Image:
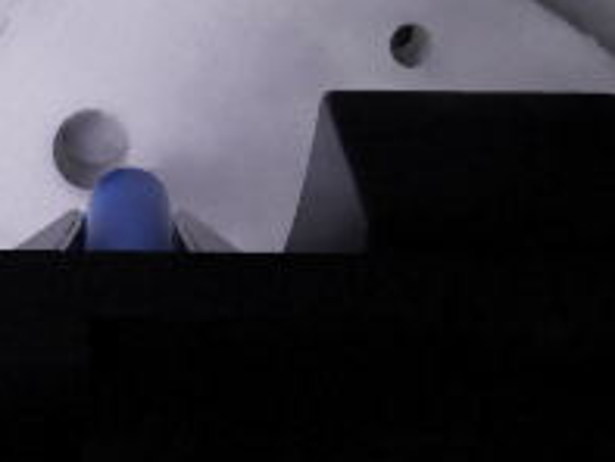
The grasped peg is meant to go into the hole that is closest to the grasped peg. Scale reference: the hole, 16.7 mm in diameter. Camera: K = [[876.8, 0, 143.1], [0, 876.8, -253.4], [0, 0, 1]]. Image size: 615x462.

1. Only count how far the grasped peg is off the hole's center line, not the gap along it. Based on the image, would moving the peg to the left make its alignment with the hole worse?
No

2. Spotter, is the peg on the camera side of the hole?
No

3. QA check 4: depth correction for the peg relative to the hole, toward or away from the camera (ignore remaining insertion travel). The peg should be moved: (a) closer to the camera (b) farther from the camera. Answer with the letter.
a

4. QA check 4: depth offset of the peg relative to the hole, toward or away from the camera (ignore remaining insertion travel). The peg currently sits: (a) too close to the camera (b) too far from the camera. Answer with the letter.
b

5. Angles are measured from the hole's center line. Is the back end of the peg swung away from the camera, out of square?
No

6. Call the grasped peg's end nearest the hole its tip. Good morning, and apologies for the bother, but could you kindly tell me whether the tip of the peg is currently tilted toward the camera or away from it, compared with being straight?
Away
